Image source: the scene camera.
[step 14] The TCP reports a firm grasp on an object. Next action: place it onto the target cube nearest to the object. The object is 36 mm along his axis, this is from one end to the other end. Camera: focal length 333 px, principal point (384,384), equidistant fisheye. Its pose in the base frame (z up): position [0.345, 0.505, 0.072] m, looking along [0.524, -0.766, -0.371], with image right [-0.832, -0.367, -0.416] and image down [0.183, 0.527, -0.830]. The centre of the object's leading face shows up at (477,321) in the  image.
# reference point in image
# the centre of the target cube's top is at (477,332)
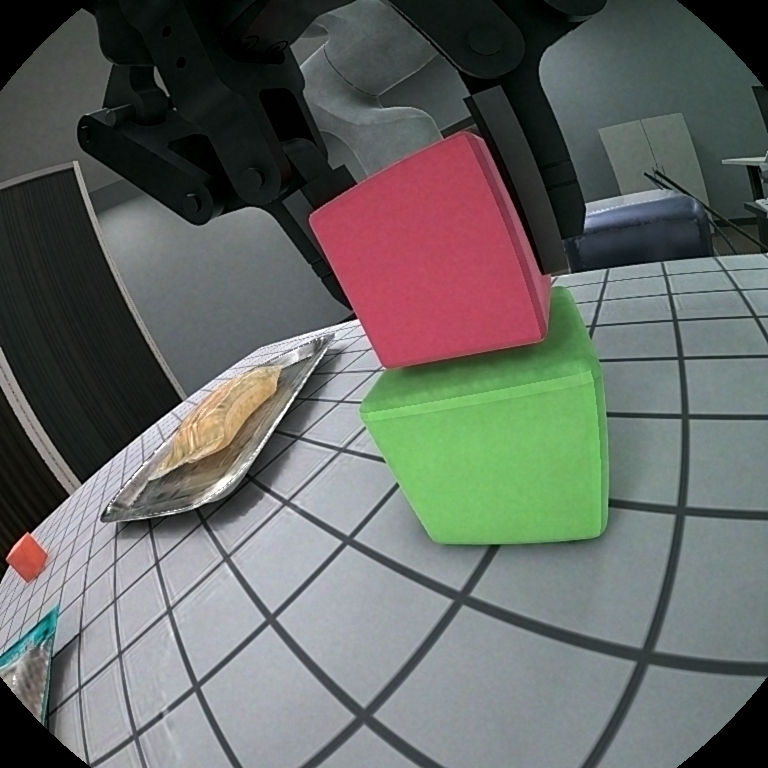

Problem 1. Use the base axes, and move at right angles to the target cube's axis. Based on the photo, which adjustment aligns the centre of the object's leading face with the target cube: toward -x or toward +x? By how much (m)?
+x, 0.0011 m
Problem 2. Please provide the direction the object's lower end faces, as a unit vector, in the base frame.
[0.00, -0.01, -1.00]
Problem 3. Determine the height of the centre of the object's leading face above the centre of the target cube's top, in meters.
0.0029 m
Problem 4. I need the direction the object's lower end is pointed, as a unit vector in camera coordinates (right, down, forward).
[0.42, 0.82, 0.38]
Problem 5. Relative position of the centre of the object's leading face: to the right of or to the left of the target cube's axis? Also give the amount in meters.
right, 0.0010 m
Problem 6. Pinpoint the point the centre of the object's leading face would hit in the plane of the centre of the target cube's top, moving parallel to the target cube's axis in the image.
(481,332)
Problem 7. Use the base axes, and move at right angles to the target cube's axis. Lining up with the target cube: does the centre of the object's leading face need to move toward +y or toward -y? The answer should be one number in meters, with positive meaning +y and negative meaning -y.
-0.0003
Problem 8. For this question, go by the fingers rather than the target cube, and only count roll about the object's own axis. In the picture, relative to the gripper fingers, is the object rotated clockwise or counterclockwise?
It's rotated clockwise.
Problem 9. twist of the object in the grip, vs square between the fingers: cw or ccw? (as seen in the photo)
cw
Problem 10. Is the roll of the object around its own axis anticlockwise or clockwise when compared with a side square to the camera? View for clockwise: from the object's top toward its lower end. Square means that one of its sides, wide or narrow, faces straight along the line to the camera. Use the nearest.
clockwise
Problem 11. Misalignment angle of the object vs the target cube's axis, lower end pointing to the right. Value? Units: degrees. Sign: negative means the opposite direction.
0.3
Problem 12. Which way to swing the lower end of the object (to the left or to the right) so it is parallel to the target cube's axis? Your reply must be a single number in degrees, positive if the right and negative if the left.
-0.3
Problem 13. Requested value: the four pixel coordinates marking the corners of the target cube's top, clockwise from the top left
(416,322), (563,281), (595,358), (353,406)
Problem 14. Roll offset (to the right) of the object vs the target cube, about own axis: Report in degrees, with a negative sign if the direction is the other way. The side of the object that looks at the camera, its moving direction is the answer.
-6.4
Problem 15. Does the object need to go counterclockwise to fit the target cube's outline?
Yes
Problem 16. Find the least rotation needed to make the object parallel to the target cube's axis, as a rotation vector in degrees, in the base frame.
[1, 0, 0]
